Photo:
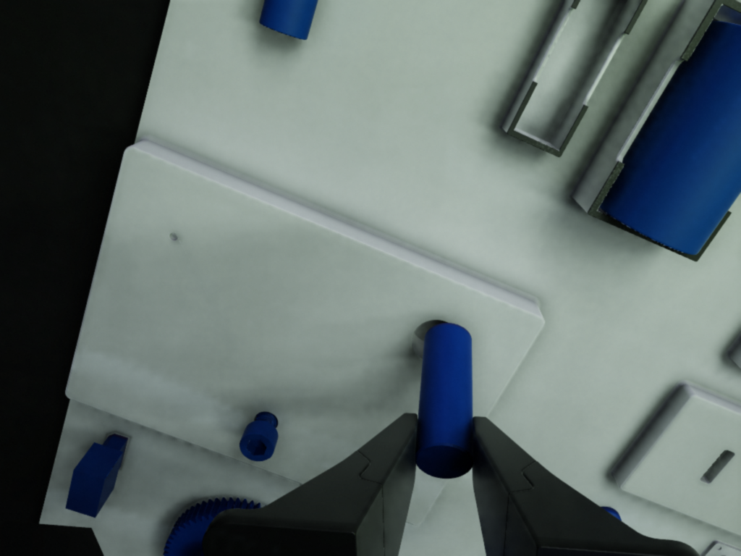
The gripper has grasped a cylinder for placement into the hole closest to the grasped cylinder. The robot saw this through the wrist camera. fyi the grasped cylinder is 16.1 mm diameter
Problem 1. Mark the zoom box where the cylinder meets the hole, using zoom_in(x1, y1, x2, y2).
zoom_in(280, 200, 540, 460)
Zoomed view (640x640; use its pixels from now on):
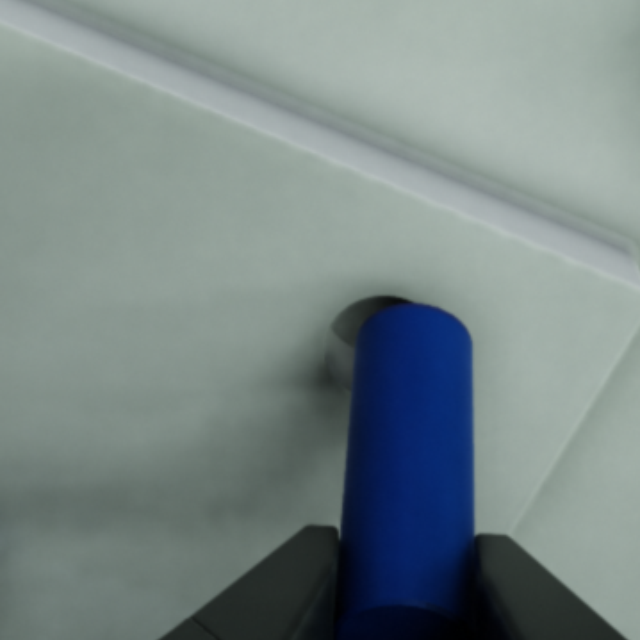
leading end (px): [413, 344]
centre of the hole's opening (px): [383, 349]
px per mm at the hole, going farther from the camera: 6.2
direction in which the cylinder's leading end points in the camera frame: [0.13, -0.61, 0.78]
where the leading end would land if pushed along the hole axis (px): [411, 328]
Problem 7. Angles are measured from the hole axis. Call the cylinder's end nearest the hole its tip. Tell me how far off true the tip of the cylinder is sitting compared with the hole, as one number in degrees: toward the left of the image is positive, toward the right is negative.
-5.9°
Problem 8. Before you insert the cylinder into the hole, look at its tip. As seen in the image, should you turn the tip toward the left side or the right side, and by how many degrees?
The left side, 5.9 degrees
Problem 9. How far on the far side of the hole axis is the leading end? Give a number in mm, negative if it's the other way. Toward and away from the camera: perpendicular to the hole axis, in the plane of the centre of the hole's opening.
-3.0
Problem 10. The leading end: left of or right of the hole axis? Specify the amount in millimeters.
right, 4.3 mm
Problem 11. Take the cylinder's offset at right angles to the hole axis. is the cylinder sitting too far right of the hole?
yes
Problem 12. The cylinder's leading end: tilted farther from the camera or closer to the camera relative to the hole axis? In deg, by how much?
closer, 13.8°
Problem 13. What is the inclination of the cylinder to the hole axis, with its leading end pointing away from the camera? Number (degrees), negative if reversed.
-13.8
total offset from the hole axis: 5.2 mm
